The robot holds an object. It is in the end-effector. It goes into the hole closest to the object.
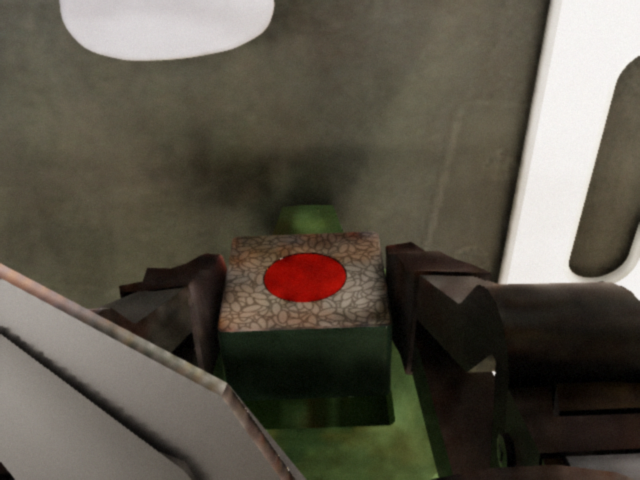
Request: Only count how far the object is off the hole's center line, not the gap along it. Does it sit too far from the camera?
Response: Yes.
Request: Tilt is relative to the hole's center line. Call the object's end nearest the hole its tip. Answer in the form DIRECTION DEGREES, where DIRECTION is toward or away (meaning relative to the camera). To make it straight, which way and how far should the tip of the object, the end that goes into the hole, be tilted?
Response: away 4
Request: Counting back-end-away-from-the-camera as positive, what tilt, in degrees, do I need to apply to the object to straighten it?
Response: -4 degrees
